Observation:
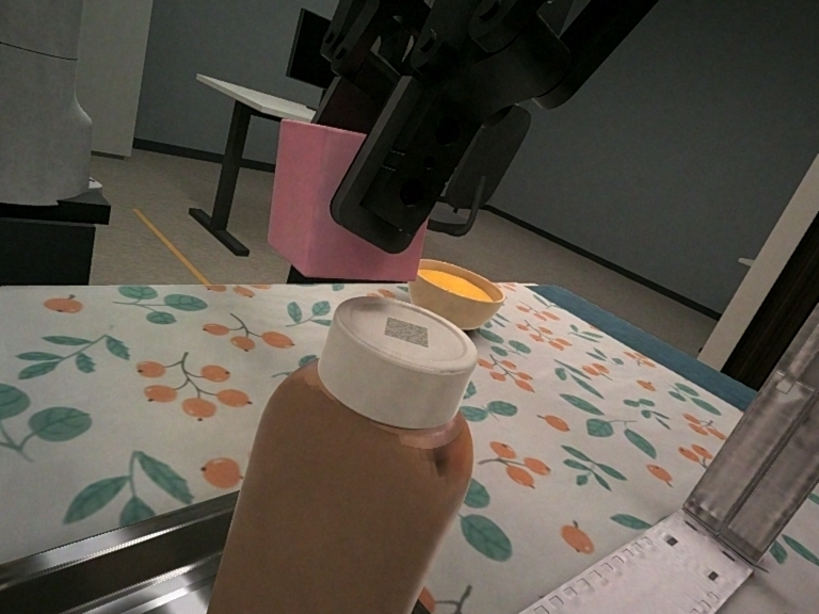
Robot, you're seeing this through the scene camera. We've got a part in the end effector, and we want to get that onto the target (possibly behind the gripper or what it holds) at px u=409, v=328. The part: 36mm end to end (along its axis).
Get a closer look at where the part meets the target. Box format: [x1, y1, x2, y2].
[80, 60, 550, 530]
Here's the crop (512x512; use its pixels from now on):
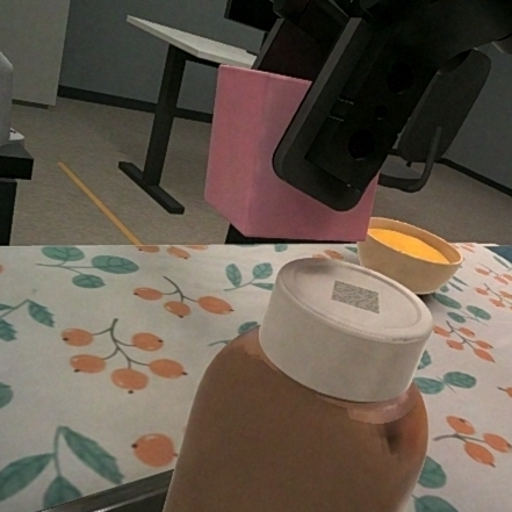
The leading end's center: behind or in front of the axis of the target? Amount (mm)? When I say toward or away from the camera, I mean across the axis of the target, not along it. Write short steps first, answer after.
Leading end at (281, 220), target at (358, 292)
Gap along the axis ≈ 6.5 mm
Pushed straight on, it lands at (274, 242)
Its miss has a component of 21.1 px away from the viewer
Scale that way ≈ 1.38 px/mm
Offset = 21.1 / 1.38 = 15.3 mm
Answer: 15.3 mm behind
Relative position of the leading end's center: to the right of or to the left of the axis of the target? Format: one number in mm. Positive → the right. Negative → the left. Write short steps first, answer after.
Leading end at (281, 220), target at (358, 292)
Gap along the axis ≈ 6.5 mm
Pushed straight on, it lands at (274, 242)
Its miss has a component of 94.8 px to the left
Scale that way ≈ 3.86 px/mm
Offset = 94.8 / 3.86 = 24.6 mm
Answer: -24.6
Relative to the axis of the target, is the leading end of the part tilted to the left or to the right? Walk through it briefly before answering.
Leading end at (281, 220)
30 mm back along its center line: (299, 105)
If it were straight, that would be at (314, 110)
The difference has a component of 16.7 px to the left
At about 4.03 px/mm, that's 16.7 / 4.03 = 4.1 mm
Its tail end leans asin(4.1 / 30) = 8° that way, so its leading end points to the right
Answer: right
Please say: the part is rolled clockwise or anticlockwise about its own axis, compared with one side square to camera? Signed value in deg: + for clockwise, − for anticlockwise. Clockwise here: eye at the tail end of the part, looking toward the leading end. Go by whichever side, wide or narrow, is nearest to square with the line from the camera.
-25
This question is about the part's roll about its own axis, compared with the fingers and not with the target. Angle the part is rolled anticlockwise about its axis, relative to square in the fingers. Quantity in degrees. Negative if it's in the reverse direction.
+1
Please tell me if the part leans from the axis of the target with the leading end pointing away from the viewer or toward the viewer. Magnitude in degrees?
4° toward
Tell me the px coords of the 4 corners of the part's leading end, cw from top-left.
(202, 199), (309, 208), (366, 242), (244, 237)
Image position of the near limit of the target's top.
(354, 328)
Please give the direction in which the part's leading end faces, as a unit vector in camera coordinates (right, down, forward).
[-0.19, 0.94, 0.28]
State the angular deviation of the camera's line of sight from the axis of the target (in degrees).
68
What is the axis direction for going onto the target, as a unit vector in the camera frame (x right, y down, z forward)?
[-0.32, 0.88, 0.34]
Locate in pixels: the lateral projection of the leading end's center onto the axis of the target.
(366, 269)
